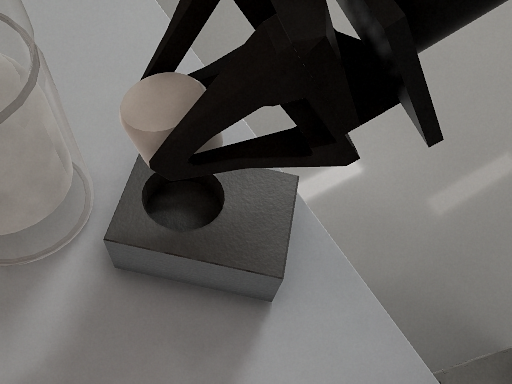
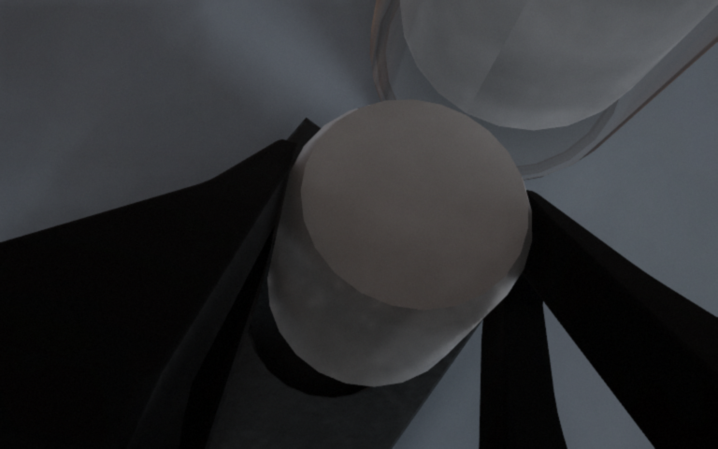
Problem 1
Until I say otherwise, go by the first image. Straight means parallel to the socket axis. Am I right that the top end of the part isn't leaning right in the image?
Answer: Yes

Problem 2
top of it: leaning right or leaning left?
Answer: left

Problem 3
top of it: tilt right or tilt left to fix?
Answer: right

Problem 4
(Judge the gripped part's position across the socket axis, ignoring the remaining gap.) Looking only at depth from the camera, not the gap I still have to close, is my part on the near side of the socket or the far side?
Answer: It's on the far side.

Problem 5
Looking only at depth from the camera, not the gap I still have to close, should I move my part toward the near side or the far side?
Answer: Toward the near side.

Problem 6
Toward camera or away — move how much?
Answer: 4.6 mm toward the camera.
